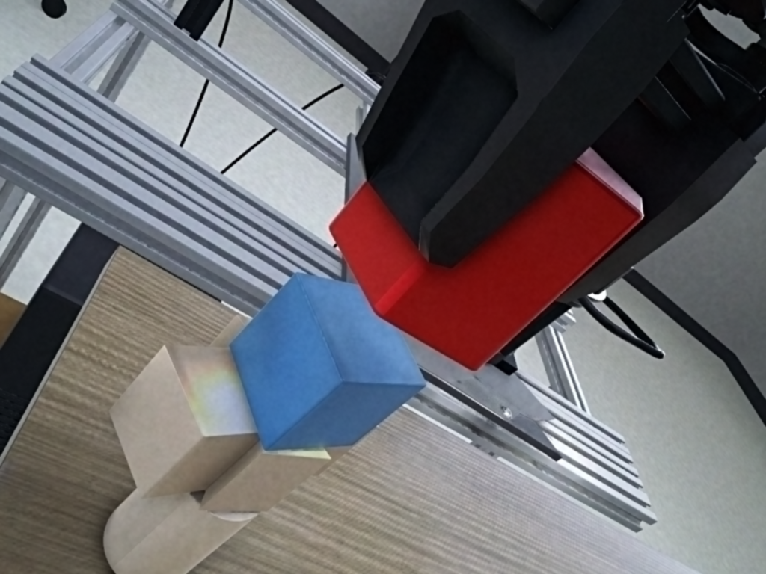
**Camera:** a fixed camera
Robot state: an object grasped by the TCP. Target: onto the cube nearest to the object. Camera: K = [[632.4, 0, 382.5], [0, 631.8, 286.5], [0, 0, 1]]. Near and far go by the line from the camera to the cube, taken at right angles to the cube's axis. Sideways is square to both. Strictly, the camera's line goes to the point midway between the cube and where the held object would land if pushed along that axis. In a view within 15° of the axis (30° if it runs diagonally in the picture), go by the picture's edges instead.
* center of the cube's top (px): [363, 329]
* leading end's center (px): [416, 285]
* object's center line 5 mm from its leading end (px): [432, 268]
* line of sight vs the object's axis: 67°
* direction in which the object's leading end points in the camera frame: [-0.61, 0.67, 0.42]
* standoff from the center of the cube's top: 24 mm
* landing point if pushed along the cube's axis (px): [344, 351]
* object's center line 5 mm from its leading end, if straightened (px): [433, 270]
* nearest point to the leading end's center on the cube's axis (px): [431, 266]
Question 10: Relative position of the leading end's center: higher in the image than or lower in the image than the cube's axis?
lower
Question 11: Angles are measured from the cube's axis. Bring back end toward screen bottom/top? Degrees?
Toward screen bottom, 4°
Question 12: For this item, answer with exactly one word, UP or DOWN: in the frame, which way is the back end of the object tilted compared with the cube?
UP
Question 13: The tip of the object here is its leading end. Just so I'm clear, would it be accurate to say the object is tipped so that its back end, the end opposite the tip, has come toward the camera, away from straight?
No
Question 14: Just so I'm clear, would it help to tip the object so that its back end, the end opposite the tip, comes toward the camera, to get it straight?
Yes
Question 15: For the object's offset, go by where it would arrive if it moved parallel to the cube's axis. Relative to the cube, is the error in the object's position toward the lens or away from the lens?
Toward the lens
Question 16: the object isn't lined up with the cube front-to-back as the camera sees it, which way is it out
forward, toward the camera
